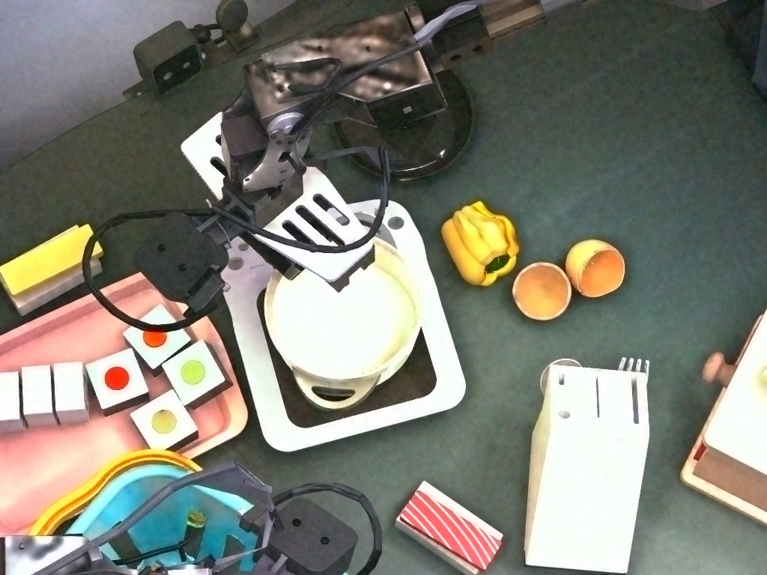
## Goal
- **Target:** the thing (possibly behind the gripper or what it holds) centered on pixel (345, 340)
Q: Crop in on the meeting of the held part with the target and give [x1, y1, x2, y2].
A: [90, 100, 500, 510]
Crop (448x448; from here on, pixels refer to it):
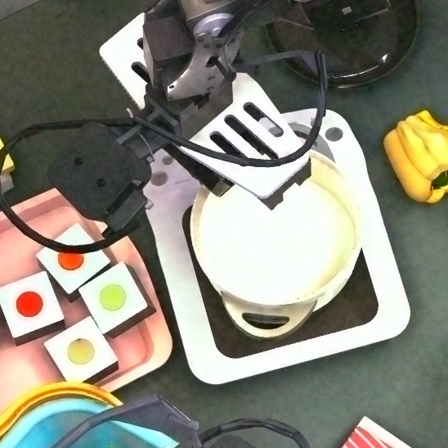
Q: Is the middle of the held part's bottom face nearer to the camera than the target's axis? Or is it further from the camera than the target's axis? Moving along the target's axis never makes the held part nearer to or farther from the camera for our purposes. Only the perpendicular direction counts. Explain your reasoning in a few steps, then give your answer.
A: Leading end at [280, 253], target at [279, 262]
Gap along the axis ≈ 15.6 mm
Pushed straight on, it lands at [279, 260]
Its miss has a component of 1.8 px further from the camera
Scale that way ≈ 1.4 px/mm
Offset = 1.8 / 1.4 = 1.3 mm
Answer: further
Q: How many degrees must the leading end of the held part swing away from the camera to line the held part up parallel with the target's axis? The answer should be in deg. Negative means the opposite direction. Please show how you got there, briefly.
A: Leading end at [280, 253]
50 mm back along its center line: [277, 226]
If it were straight, that would be at [281, 229]
The difference has a component of 2.9 px further from the camera
At about 1.45 px/mm, that's 2.9 / 1.45 = 2.0 mm
Its top leans asin(2.0 / 50) = 2° that way, so its leading end points nearer to the camera
Answer: 2
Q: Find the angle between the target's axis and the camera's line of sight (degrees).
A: 18°
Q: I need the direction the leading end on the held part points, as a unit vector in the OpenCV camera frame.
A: [0.02, 0.37, 0.93]
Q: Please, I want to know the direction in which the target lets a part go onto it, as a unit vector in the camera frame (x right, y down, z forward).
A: [-0.03, 0.33, 0.94]
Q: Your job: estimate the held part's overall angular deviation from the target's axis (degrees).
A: 4°
